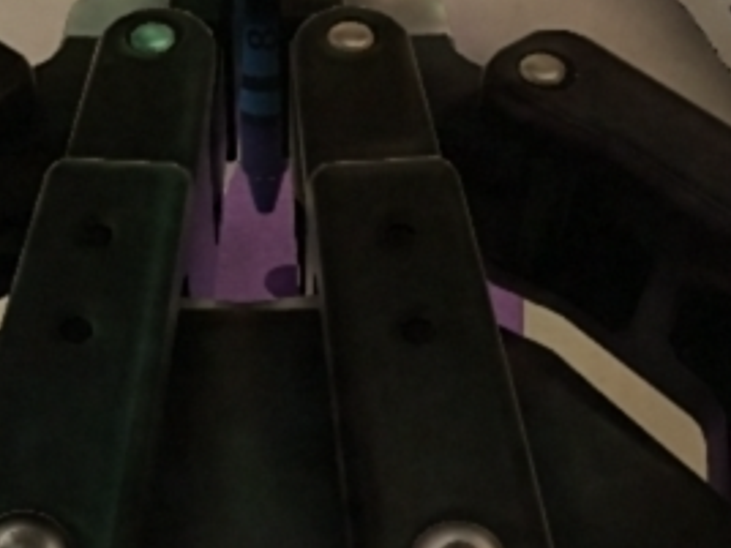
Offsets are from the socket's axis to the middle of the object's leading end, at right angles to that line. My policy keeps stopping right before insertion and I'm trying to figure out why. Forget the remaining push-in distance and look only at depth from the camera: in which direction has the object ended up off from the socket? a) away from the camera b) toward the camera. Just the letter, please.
a
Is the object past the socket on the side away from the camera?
Yes
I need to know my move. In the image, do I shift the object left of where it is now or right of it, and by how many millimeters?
Right of it, 5.5 mm
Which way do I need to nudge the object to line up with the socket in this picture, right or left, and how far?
Right, 5.5 mm
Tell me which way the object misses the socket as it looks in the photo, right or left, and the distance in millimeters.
Left, 5.5 millimeters
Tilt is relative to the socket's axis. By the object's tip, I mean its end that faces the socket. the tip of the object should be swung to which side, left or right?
left
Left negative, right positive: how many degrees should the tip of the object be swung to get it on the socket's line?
-5°
